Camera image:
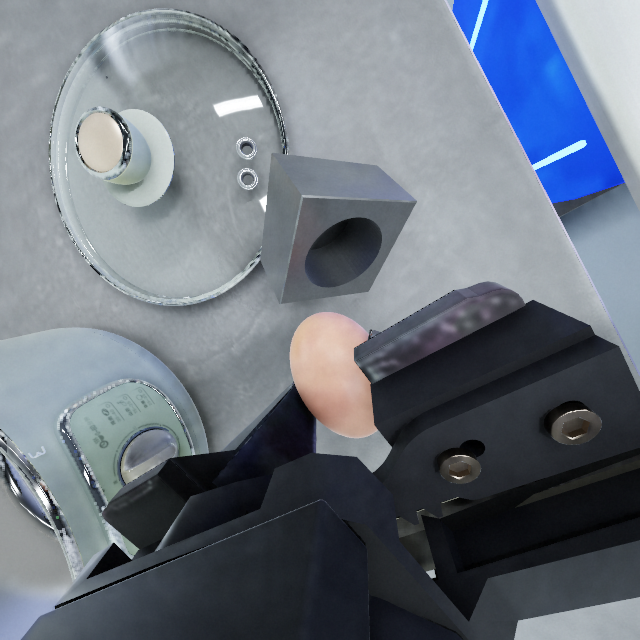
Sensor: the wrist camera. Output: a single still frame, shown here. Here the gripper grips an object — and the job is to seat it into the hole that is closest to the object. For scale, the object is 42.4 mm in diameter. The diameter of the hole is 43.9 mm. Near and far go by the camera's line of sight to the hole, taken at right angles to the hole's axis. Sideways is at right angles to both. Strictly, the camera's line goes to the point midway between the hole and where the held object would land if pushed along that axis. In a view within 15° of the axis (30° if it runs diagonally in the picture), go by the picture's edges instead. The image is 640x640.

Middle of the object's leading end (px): (312, 317)
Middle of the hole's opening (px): (344, 256)
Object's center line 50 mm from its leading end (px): (359, 411)
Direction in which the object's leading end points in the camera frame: [-0.43, -0.83, 0.35]
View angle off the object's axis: 68°
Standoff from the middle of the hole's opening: 19 mm
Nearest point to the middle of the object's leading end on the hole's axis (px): (361, 280)
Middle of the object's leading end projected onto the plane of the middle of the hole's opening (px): (299, 292)
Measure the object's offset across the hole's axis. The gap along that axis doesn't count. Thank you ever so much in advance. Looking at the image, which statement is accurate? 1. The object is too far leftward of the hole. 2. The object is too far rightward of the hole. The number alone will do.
1
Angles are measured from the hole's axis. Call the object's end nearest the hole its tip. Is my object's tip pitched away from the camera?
No.
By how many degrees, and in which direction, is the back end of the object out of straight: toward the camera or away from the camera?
11°, away from the camera
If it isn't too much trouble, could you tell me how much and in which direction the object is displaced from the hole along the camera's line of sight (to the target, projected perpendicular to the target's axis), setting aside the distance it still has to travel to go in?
6 mm away from the camera
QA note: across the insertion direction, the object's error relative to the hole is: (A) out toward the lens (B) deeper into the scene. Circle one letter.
B
